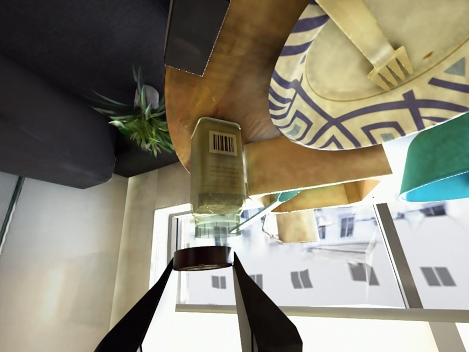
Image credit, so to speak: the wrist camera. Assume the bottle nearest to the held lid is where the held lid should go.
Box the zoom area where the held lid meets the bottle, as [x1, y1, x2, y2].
[110, 160, 250, 300]
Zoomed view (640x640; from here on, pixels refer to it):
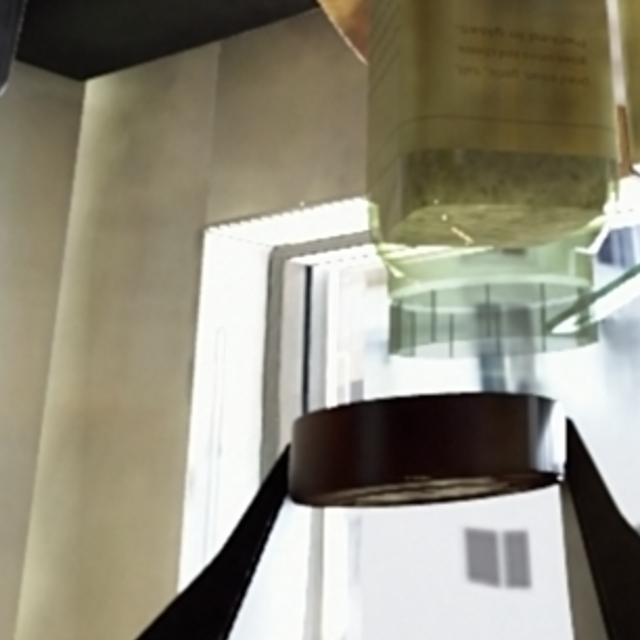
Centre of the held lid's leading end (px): (430, 416)
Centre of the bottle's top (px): (494, 348)
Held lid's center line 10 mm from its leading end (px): (431, 480)
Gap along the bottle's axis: 11.5 mm
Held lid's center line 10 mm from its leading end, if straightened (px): (430, 480)
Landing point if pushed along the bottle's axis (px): (429, 345)
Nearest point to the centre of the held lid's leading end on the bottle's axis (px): (496, 414)

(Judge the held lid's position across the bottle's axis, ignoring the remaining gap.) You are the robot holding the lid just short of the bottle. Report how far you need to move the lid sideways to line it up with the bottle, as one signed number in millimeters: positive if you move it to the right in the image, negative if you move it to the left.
+11.4 mm

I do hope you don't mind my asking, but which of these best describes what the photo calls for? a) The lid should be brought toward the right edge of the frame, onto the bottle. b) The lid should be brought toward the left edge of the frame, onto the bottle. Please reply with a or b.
a

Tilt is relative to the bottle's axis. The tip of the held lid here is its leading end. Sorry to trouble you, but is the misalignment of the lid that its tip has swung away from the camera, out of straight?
Yes

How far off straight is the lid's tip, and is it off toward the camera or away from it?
7°, away from the camera

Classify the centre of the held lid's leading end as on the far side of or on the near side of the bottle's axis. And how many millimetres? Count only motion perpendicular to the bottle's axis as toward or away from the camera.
Unclear from this view: somewhere between 24.0 mm to the near side and 7.0 mm to the near side. I'd look again from closer, or from another side.
